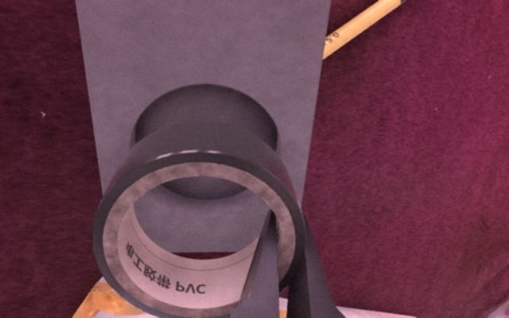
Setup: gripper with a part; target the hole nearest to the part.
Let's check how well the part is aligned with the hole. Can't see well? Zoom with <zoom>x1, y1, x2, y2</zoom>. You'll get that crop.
<zoom>30, 0, 320, 290</zoom>
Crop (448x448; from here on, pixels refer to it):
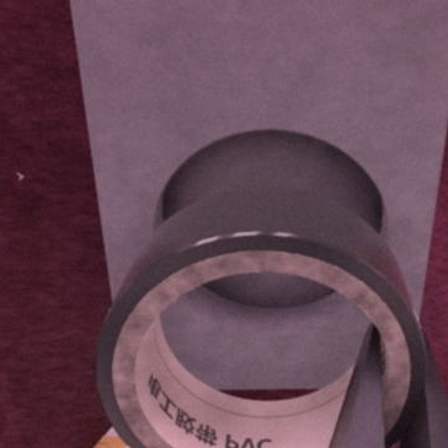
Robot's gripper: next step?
Tilt the part's back end 3 degrees farther from the camera, pivoting on its leading end. Move the part 0.7 mm closer to the camera. Then slide it straight in.
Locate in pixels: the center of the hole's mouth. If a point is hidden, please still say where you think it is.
[273, 242]
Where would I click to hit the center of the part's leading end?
[268, 316]
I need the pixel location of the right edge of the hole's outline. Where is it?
[388, 246]
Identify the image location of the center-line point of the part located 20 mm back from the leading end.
[265, 377]
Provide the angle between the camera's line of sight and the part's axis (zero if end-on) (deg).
32 degrees
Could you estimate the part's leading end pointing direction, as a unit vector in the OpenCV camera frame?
[-0.08, -0.43, 0.90]
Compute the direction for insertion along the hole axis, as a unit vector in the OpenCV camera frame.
[-0.08, -0.48, 0.87]
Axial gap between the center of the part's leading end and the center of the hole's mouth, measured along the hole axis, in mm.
30.6 mm
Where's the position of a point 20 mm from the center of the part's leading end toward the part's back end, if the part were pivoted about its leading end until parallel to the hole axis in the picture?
[266, 382]
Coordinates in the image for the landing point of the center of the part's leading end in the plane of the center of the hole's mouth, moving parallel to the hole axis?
[272, 244]
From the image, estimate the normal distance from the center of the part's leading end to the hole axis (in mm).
0.8 mm
